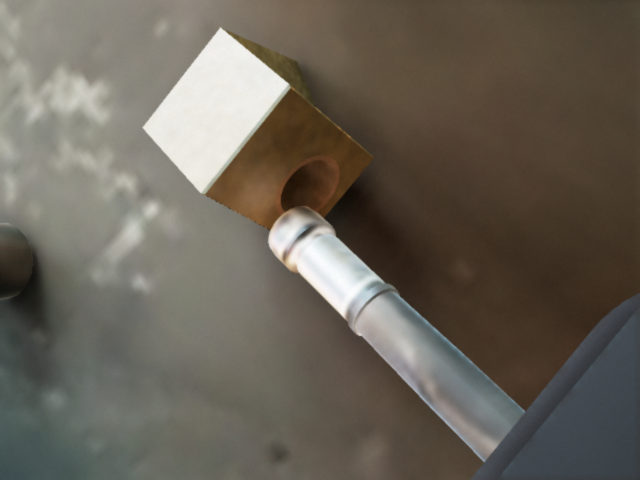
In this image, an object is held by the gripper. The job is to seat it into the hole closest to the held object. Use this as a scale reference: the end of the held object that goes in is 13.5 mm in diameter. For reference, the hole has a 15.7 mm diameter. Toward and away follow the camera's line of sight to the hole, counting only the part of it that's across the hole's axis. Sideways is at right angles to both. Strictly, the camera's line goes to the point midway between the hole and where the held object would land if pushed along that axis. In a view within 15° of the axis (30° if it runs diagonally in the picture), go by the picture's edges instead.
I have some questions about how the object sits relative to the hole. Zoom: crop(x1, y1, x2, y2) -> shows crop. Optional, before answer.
crop(140, 140, 450, 450)
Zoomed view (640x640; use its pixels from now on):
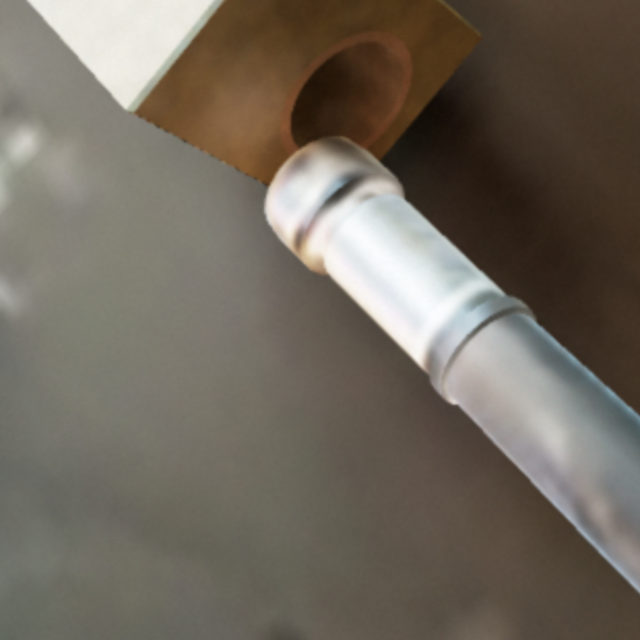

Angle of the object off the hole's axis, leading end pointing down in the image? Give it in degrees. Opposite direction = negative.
1

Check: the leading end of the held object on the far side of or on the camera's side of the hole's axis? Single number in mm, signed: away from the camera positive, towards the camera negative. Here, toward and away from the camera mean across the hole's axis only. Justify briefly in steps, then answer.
Leading end at [308, 180], hole at [347, 100]
Gap along the axis ≈ 6.9 mm
Pushed straight in, it lands at [274, 145]
Its miss has a component of 20.5 px towards the camera
Scale that way ≈ 5.51 px/mm
Offset = 20.5 / 5.51 = 3.7 mm
Answer: -3.7

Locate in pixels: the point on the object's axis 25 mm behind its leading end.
[449, 316]

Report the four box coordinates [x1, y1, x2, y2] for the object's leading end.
[259, 130, 356, 228]

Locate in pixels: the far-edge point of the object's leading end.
[334, 204]

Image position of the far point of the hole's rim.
[375, 131]

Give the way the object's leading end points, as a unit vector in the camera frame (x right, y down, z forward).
[-0.59, -0.56, 0.58]

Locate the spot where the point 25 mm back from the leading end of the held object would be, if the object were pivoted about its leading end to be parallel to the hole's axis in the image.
[445, 321]
